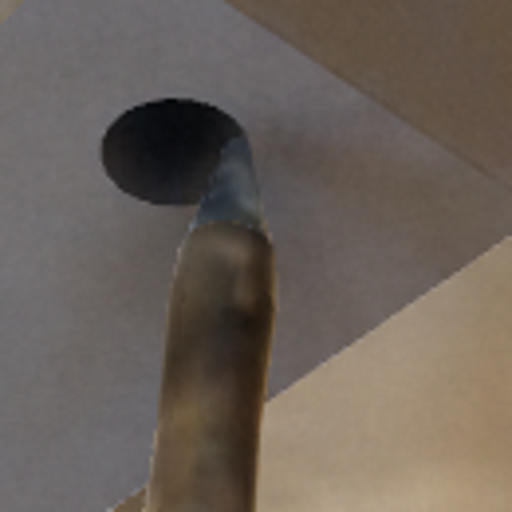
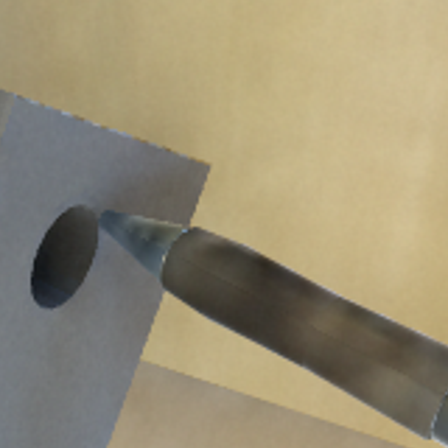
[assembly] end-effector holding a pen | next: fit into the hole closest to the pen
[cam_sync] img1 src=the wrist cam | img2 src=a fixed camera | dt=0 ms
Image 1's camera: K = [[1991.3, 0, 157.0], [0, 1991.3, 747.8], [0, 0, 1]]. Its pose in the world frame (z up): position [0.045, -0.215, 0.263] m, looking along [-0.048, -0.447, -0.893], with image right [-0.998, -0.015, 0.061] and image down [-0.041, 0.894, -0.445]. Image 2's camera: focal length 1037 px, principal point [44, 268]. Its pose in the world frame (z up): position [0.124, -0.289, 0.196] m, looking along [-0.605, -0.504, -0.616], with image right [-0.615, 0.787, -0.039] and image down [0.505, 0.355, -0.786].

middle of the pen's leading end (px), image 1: [238, 144]
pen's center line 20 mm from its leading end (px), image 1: [222, 311]
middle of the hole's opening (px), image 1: [175, 154]
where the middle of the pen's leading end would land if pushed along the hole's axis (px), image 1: [238, 129]
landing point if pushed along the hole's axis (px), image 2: [91, 212]
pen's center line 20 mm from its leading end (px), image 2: [226, 281]
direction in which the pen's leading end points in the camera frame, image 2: [-0.74, -0.43, 0.52]

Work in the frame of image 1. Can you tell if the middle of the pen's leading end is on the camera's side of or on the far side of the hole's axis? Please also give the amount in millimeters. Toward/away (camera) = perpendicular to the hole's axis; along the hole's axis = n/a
3 mm to the camera's side

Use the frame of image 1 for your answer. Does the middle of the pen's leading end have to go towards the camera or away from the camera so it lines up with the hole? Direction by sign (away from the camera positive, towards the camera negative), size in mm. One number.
3
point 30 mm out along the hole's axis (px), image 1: [172, 398]
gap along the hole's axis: 2 mm
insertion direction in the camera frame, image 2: [-0.79, -0.36, 0.50]
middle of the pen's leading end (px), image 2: [103, 217]

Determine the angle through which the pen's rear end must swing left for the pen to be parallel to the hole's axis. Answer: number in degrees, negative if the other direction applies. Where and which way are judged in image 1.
-4

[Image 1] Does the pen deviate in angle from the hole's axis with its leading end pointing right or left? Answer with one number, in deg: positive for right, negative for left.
4

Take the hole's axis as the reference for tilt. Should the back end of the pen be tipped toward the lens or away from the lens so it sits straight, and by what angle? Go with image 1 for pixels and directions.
Toward the lens, 2°
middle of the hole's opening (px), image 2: [66, 257]

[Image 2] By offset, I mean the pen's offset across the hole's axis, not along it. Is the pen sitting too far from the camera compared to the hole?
Yes
